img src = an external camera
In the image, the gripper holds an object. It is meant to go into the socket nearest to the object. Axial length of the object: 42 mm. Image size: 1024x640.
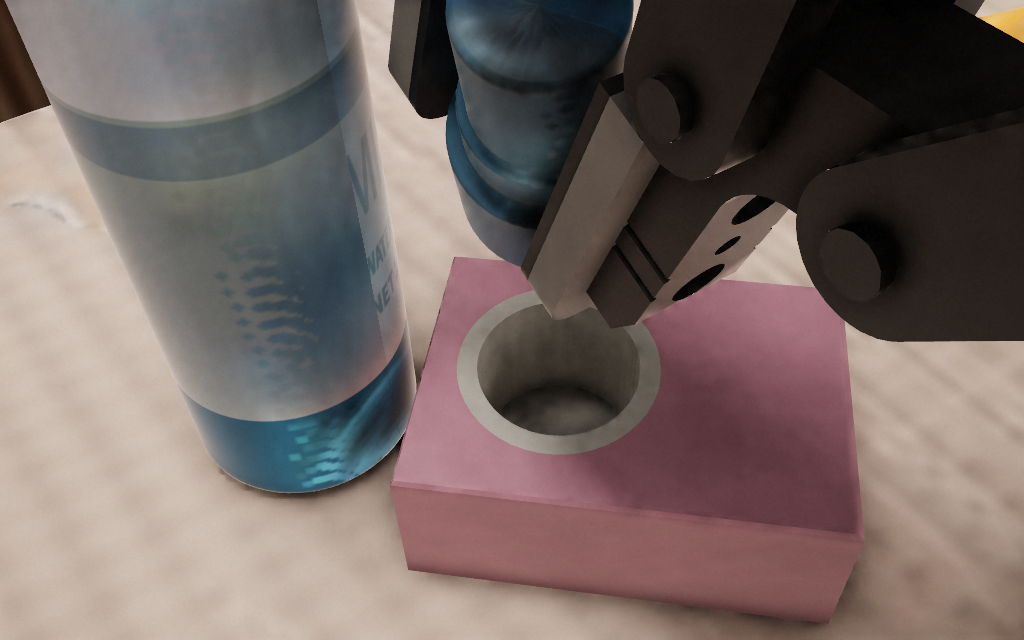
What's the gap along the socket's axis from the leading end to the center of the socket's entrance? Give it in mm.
31.8 mm
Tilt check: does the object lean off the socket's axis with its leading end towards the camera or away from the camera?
Away
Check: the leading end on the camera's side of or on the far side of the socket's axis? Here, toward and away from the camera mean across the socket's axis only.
Far side
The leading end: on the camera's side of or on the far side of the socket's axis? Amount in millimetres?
Far side, 4.0 mm
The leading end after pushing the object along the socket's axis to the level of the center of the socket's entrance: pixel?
(552, 345)
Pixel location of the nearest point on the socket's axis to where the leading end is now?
(559, 203)
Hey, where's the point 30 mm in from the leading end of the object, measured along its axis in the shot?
(542, 58)
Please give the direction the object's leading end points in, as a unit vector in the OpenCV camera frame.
[0.07, 0.29, 0.95]
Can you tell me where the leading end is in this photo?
(552, 183)
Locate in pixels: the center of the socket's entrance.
(558, 364)
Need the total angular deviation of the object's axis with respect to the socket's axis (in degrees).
26°
